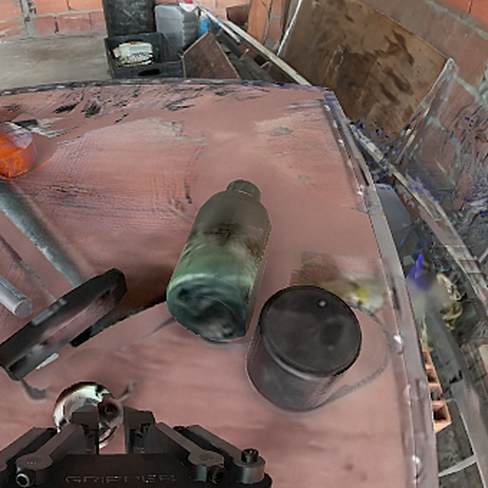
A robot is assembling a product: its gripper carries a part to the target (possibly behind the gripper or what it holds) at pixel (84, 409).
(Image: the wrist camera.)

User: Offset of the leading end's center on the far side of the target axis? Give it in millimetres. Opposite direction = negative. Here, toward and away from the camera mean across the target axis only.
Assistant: -13.0

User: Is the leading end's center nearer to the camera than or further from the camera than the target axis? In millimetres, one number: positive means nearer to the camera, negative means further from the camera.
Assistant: +13.0

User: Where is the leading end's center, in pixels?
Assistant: [109, 417]

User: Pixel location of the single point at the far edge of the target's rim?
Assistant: [78, 391]

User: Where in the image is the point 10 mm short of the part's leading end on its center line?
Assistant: [109, 409]

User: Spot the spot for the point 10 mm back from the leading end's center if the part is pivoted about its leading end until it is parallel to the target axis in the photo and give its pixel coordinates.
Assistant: [107, 410]

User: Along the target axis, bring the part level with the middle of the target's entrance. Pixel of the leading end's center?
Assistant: [110, 421]

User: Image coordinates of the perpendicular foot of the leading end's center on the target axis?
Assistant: [82, 404]

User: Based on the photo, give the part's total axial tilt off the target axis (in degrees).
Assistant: 8.7 degrees
